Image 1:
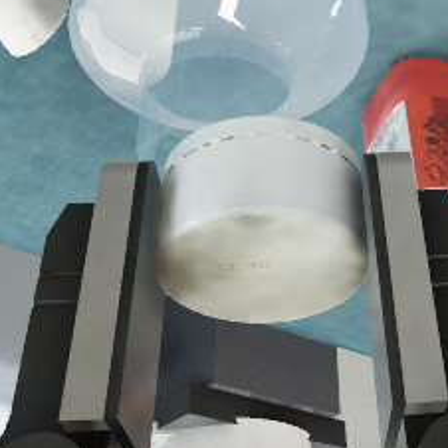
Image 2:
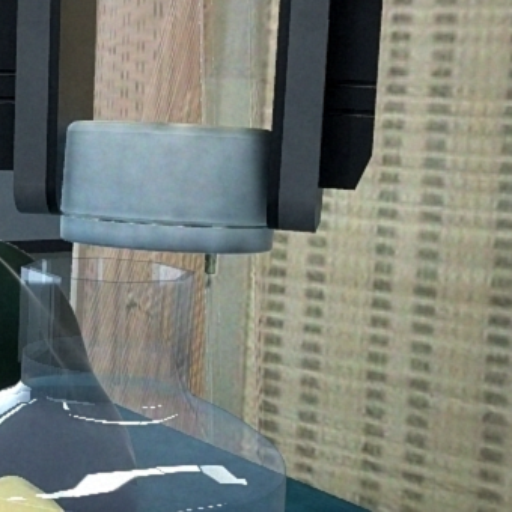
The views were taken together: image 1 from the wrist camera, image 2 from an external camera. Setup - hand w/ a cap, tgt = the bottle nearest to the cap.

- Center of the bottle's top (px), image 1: x=216, y=164
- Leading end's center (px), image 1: x=263, y=177
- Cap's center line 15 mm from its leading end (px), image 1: x=262, y=260
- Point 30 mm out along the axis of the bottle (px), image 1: x=206, y=340
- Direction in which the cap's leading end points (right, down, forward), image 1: [-0.06, -0.72, 0.69]
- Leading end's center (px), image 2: x=165, y=243
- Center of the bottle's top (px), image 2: x=109, y=269
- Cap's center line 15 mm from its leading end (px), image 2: x=170, y=143
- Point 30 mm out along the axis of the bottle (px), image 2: x=117, y=69
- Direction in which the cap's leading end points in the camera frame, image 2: [-0.05, 1.00, 0.00]
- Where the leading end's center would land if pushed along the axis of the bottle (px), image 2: x=164, y=271
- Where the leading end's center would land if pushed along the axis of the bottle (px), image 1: x=263, y=156

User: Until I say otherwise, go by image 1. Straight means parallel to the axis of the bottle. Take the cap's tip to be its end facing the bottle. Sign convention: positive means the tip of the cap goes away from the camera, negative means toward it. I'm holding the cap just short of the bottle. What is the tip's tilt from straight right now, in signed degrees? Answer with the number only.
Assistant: 3

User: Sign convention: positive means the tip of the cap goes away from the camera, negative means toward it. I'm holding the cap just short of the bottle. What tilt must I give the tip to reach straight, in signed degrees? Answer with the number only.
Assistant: -3

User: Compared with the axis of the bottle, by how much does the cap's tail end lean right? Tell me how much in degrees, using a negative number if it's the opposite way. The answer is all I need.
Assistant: 0

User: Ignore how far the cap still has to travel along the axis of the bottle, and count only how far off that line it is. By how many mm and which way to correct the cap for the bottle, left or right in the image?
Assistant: 7.7 mm left

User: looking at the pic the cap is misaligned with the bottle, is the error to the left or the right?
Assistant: to the right

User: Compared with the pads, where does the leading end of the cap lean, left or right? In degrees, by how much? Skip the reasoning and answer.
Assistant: 0 degrees

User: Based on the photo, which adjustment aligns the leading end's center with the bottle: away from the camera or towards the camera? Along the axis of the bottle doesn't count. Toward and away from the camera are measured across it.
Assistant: Away

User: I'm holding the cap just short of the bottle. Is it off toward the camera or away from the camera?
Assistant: It's off toward the camera.
